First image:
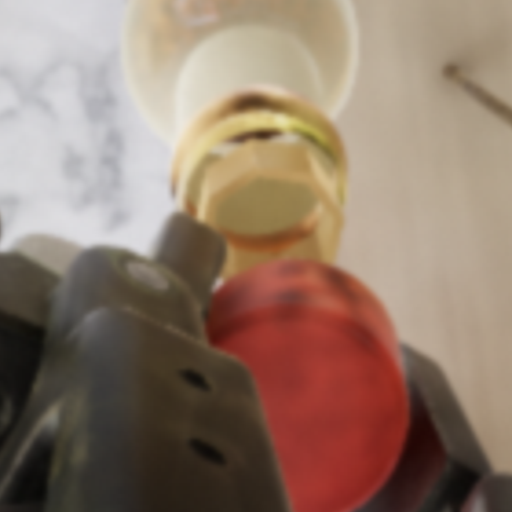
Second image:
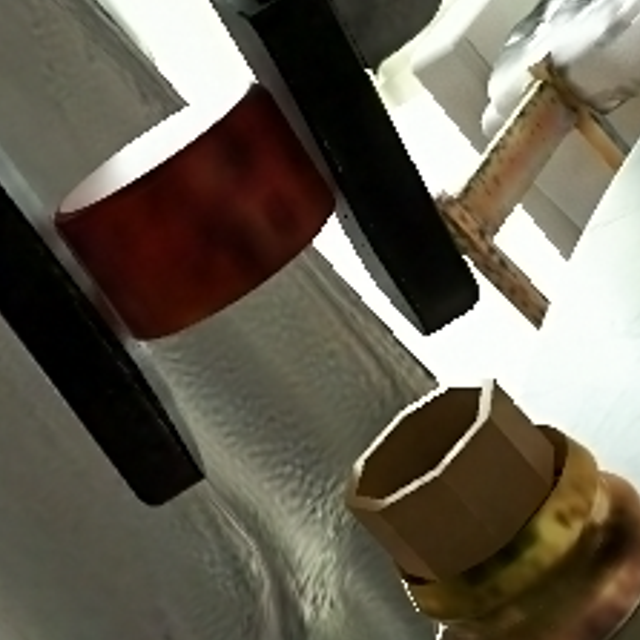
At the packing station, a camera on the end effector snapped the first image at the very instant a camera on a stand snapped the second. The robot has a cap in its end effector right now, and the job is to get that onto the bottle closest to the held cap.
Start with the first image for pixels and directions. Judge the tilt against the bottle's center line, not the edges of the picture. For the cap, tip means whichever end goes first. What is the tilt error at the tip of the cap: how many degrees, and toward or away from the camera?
7° away from the camera
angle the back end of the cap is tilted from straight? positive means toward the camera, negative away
+7°
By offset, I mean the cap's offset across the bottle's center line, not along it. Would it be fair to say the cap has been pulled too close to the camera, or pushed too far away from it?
pushed
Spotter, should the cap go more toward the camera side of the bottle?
Yes
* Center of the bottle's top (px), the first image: (271, 233)
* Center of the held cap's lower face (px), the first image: (291, 362)
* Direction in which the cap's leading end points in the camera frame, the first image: [-0.04, -0.21, 0.98]
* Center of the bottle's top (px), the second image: (418, 441)
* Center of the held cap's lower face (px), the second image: (231, 265)
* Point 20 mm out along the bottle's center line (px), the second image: (288, 296)
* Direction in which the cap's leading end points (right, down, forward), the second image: [0.53, 0.79, 0.30]
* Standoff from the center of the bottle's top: 2.54 cm
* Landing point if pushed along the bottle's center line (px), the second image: (395, 447)
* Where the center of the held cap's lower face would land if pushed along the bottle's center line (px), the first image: (274, 259)
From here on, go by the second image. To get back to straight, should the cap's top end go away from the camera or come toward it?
Away
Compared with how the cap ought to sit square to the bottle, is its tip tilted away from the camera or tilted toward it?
Away from the camera
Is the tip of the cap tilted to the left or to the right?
The tip is tilted to the left.
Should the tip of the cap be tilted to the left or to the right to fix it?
The tip should be tilted to the right.
